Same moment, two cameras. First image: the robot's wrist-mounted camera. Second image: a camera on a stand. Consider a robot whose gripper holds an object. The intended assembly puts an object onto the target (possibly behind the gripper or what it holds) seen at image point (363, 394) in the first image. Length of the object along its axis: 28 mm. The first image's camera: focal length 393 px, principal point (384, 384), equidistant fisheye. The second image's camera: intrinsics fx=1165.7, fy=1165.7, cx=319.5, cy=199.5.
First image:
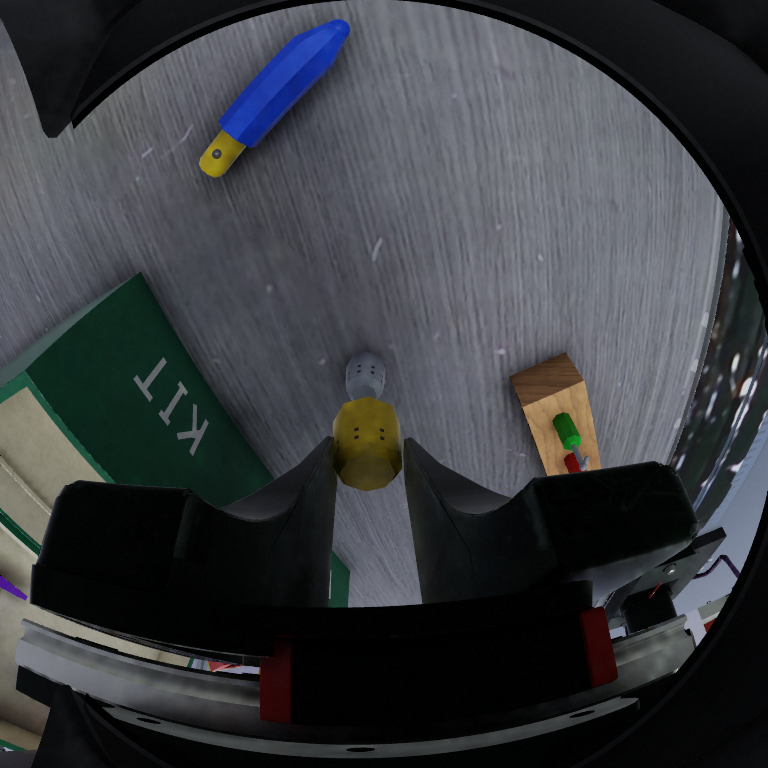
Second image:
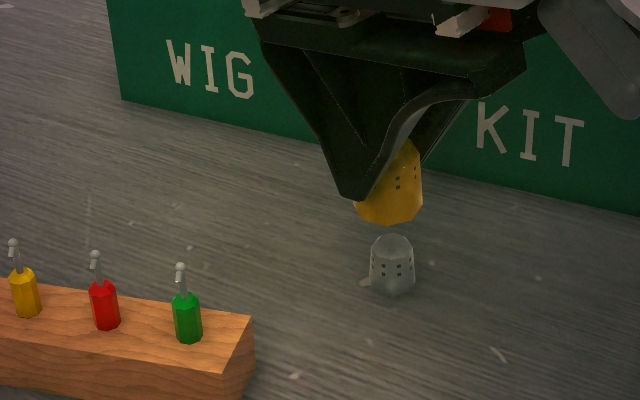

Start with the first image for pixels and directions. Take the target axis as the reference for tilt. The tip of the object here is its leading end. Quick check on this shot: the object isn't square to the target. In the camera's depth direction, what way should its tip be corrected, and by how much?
Toward the camera, 2°
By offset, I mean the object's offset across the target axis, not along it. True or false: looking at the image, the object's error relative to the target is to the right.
True
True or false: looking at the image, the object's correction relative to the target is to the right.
False
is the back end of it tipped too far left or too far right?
right
